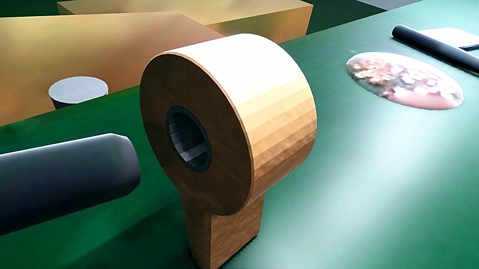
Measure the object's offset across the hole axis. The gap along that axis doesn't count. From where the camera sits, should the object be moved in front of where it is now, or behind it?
in front
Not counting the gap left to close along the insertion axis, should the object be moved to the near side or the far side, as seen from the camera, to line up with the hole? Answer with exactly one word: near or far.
near
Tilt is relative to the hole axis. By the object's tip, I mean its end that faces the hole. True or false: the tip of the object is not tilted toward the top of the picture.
True
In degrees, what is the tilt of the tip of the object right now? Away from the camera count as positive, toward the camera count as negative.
-2.8°
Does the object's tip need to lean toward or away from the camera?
It needs to lean away from the camera.
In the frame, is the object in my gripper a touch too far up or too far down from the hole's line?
up
